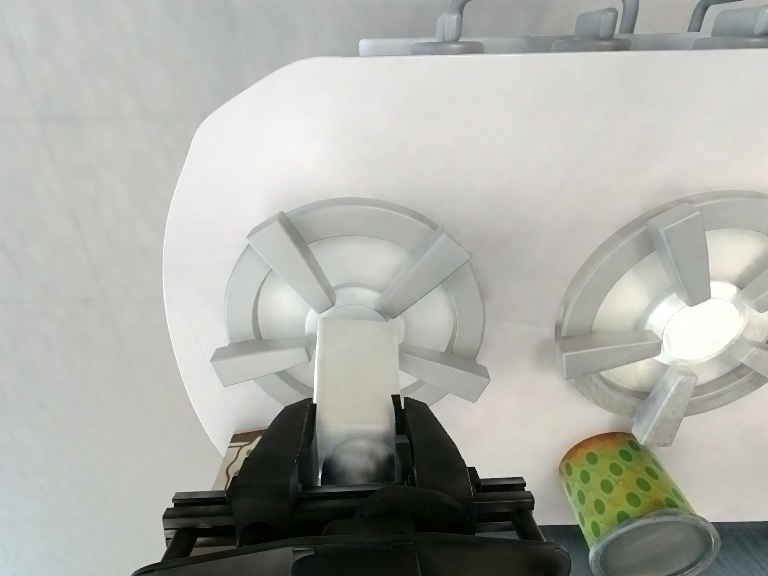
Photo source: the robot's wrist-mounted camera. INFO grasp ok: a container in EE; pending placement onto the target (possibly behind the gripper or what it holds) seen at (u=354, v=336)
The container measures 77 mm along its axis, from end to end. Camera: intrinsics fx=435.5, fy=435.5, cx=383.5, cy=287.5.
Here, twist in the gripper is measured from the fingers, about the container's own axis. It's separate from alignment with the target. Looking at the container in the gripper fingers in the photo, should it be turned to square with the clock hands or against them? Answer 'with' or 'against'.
against
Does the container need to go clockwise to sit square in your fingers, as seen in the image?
No
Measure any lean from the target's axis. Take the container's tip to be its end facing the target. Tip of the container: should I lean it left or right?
Right.
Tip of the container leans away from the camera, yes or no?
No
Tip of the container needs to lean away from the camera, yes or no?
Yes
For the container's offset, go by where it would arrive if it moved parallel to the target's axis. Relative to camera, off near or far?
Near
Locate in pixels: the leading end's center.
(354, 349)
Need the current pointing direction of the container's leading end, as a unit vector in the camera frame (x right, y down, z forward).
[-0.06, -0.54, 0.84]
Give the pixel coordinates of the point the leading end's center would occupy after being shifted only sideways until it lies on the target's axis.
(353, 354)
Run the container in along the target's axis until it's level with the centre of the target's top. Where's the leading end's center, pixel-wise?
(356, 331)
